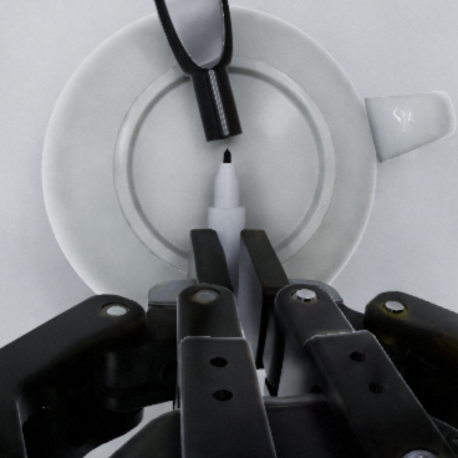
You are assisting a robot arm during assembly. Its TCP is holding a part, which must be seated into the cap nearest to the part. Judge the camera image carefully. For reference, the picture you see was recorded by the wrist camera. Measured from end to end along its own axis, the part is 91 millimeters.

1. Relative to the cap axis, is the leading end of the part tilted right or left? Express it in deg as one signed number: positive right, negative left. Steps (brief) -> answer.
Leading end at (227,148)
20 mm back along its center line: (226,222)
If it were straight, that would be at (244,220)
The difference has a component of 18.2 px left
At about 3.69 px/mm, that's 18.2 / 3.69 = 4.9 mm
Its rear end leans asin(4.9 / 20) = 14° that way, so its leading end points right
Answer: +14
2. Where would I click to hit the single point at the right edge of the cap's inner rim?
(238,134)
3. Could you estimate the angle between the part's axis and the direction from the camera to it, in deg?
89°
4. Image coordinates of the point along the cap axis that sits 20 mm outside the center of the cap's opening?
(241,210)
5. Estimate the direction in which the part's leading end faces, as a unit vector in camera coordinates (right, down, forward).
[0.01, -1.00, -0.01]
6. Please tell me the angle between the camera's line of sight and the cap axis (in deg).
88°
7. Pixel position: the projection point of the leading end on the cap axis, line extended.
(227,148)
